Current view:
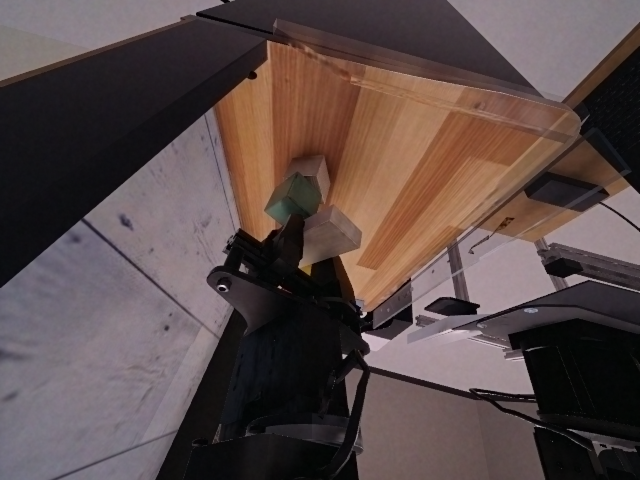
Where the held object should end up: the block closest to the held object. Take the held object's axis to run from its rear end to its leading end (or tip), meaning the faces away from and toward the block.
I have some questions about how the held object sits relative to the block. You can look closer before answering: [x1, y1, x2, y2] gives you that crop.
[250, 170, 400, 320]
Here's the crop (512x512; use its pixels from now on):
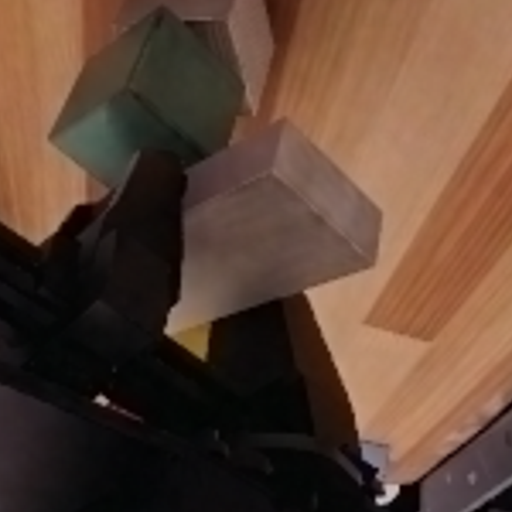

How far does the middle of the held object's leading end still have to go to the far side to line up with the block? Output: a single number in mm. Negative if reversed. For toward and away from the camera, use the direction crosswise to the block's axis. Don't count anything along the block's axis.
-7.3

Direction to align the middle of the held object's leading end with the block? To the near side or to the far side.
near side
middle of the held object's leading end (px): (179,236)
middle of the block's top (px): (132,157)
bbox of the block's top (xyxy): [42, 85, 225, 215]
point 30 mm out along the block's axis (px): (88,265)
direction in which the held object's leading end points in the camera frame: [0.22, -0.78, 0.59]
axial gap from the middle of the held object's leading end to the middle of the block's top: 10.9 mm
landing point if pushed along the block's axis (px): (191,200)
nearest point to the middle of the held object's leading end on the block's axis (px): (117,193)
